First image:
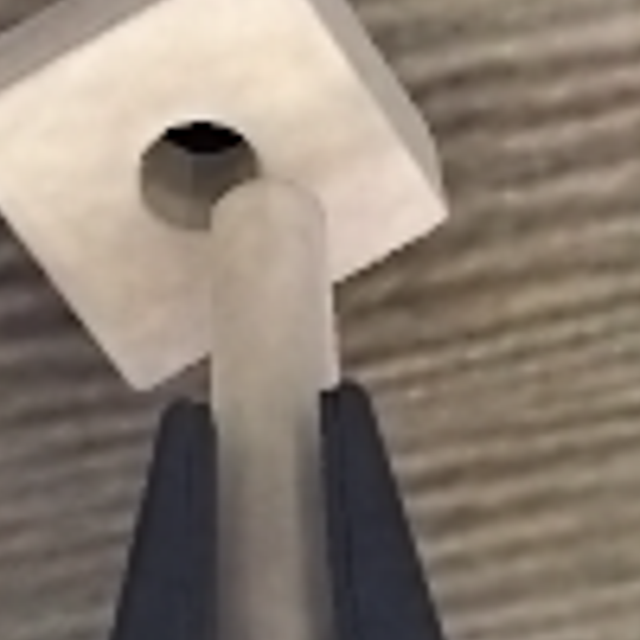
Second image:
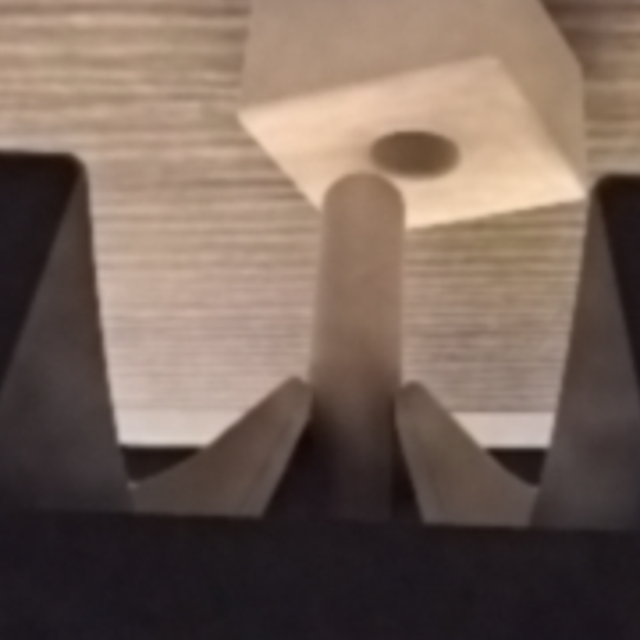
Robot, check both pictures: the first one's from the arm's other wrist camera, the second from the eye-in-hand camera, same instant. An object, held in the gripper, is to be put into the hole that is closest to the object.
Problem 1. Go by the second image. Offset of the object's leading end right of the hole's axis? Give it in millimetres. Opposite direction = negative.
-5.3
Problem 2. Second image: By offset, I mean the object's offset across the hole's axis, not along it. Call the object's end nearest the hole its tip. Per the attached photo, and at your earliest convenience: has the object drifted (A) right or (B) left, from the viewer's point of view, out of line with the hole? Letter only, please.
B
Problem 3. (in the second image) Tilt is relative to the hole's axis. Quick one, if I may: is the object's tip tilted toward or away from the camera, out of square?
Away
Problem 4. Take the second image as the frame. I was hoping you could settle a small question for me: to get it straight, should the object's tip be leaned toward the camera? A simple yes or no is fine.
Yes
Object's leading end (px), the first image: (268, 215)
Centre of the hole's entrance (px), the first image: (200, 181)
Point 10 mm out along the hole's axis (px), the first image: (196, 242)
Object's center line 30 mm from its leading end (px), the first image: (284, 561)
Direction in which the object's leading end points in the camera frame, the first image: [-0.07, -0.60, 0.79]
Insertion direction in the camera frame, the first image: [-0.06, -0.32, 0.95]
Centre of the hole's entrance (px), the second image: (415, 158)
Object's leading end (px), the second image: (363, 203)
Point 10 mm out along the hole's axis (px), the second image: (411, 257)
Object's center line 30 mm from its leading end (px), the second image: (346, 495)
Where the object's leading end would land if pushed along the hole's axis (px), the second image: (366, 151)
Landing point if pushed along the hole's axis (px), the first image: (267, 183)
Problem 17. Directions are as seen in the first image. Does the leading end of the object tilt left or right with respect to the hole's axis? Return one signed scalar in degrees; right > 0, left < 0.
-2
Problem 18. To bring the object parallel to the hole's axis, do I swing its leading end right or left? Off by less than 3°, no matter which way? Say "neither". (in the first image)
neither
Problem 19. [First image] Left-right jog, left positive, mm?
5.3 mm
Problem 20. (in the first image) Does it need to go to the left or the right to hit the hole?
left
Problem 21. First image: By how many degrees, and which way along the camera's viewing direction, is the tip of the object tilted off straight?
18° toward the camera
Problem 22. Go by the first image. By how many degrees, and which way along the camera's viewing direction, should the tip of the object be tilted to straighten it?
18° away from the camera
